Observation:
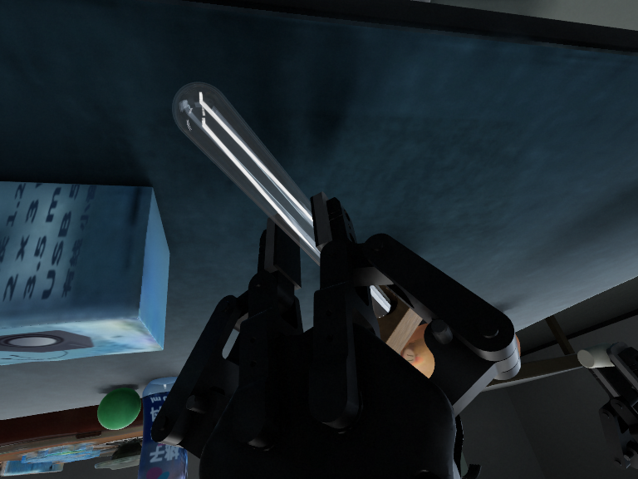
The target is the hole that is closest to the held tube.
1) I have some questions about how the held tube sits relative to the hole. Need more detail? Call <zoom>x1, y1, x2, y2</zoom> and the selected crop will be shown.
<zoom>340, 270, 440, 370</zoom>
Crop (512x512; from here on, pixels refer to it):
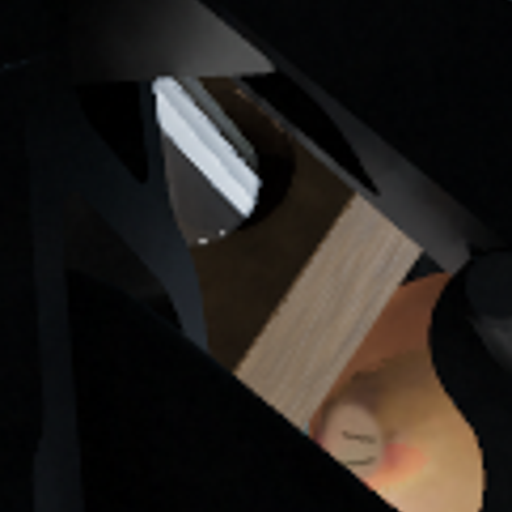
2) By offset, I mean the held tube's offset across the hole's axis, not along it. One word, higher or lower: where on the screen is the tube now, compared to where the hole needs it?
lower
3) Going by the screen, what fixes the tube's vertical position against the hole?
Bring it higher
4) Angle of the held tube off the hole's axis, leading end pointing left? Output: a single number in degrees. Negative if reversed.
-6
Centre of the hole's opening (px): (222, 160)
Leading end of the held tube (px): (196, 183)
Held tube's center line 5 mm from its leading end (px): (185, 170)
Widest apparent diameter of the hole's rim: 145 px
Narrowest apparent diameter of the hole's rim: 141 px
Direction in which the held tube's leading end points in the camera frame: [0.46, 0.51, 0.73]
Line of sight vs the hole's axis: 19°
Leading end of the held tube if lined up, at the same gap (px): (203, 135)
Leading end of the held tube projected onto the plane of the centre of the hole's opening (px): (215, 206)
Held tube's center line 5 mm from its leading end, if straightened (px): (189, 174)
